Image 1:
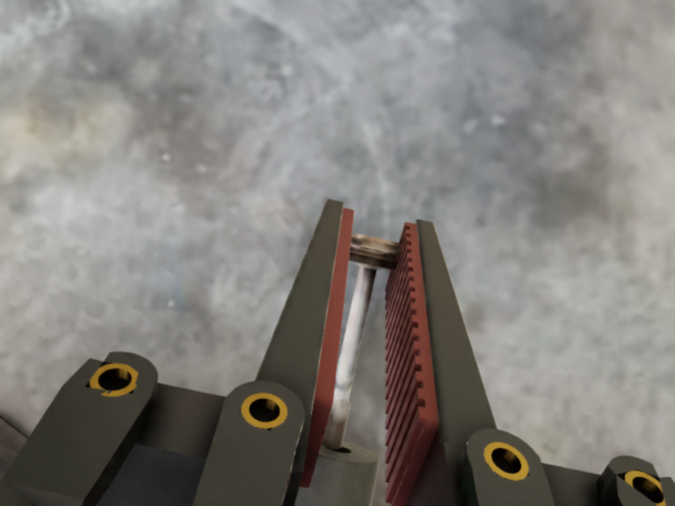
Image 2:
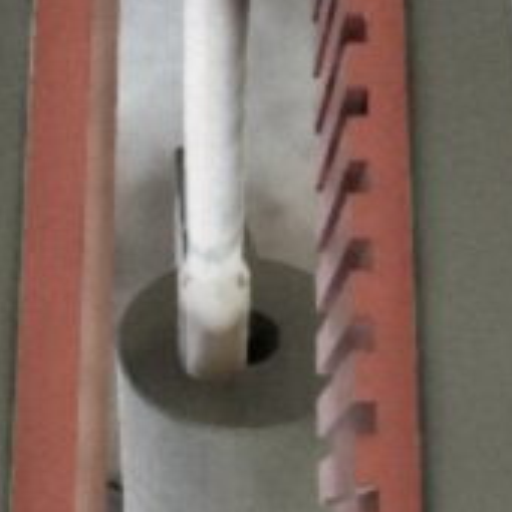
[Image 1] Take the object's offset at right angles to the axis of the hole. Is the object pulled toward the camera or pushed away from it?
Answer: pulled
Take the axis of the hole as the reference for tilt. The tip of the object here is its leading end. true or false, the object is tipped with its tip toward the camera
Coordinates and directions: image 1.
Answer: false
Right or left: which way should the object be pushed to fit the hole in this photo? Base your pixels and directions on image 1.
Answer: It should be pushed to the right.
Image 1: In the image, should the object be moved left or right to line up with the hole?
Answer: Right
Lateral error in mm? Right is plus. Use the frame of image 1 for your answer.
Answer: -2 mm
